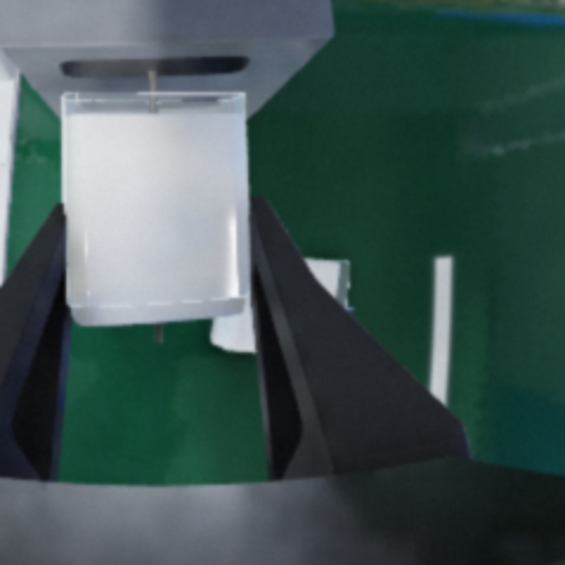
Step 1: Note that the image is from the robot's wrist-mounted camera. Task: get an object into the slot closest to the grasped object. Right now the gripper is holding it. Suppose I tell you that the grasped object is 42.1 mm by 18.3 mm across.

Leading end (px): (152, 70)
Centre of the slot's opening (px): (154, 68)
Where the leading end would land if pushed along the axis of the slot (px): (152, 69)
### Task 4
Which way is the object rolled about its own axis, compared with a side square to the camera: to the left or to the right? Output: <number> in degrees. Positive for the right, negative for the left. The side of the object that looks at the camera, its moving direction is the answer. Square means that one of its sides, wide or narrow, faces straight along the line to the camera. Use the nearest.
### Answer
+13
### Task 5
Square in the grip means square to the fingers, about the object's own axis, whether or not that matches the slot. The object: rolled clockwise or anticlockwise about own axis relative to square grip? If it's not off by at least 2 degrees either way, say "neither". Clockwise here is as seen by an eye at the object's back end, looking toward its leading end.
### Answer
Clockwise
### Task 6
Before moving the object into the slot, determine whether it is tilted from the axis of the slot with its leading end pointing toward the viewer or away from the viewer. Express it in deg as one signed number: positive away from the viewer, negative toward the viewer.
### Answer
-3
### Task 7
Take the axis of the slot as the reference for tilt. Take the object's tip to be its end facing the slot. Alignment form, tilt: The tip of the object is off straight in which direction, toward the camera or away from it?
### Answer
The tip is off straight by 3° toward the camera.
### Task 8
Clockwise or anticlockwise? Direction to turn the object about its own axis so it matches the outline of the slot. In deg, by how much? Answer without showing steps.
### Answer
Anticlockwise, 12 degrees
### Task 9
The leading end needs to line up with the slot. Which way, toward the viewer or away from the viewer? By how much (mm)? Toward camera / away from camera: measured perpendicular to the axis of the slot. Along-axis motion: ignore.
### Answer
Can't tell exactly from this view: somewhere between 3 mm toward and 8 mm away. I'd look again from closer, or from another side.
